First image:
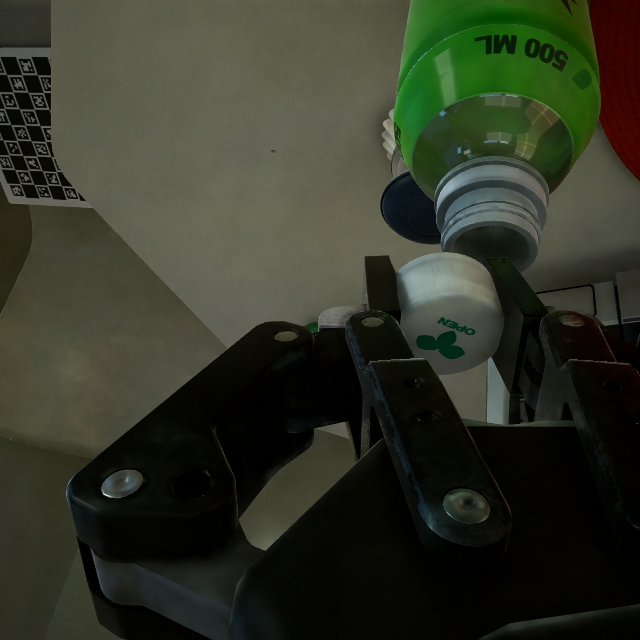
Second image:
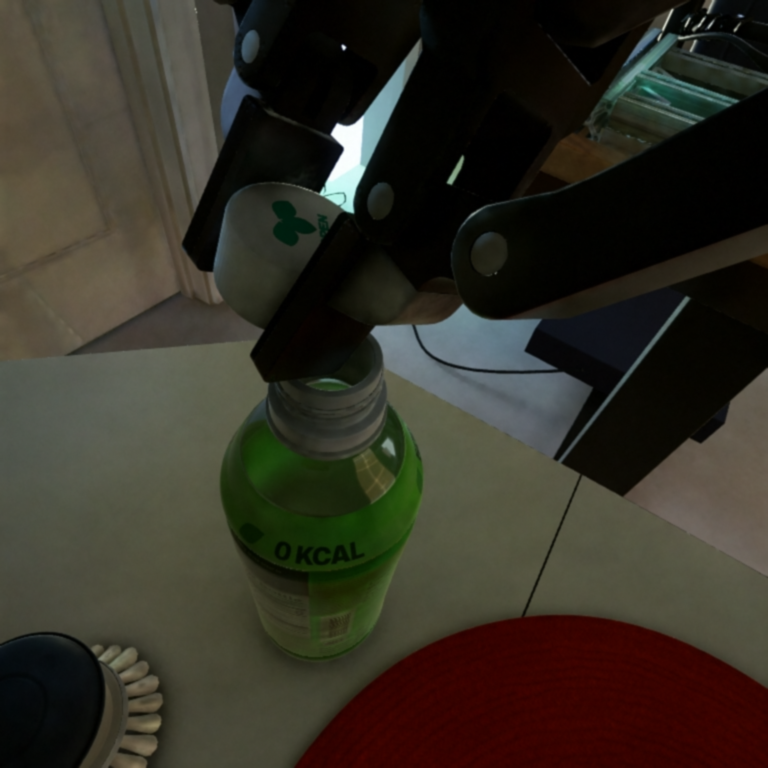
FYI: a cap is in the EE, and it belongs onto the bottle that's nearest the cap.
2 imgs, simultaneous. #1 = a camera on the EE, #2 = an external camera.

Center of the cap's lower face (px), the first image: [438, 294]
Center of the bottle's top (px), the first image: [489, 252]
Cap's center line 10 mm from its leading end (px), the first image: [443, 318]
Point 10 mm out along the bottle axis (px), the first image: [489, 281]
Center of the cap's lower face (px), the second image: [282, 288]
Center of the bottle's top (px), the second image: [330, 354]
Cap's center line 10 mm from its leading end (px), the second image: [294, 254]
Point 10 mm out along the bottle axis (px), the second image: [331, 324]
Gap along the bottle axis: 12.7 mm
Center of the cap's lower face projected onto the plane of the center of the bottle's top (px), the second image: [285, 328]
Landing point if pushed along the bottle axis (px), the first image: [440, 259]
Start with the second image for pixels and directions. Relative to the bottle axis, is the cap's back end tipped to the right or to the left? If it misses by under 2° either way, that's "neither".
Right
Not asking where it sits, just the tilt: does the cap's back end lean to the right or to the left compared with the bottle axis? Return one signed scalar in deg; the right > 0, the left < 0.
17
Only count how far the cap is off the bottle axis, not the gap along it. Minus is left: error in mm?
-10.6 mm
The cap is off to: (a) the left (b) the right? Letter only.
a
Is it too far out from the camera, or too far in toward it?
Too far out from the camera, 8.7 mm.
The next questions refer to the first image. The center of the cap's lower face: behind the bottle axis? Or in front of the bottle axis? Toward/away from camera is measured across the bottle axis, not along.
Behind
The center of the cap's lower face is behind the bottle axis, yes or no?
Yes
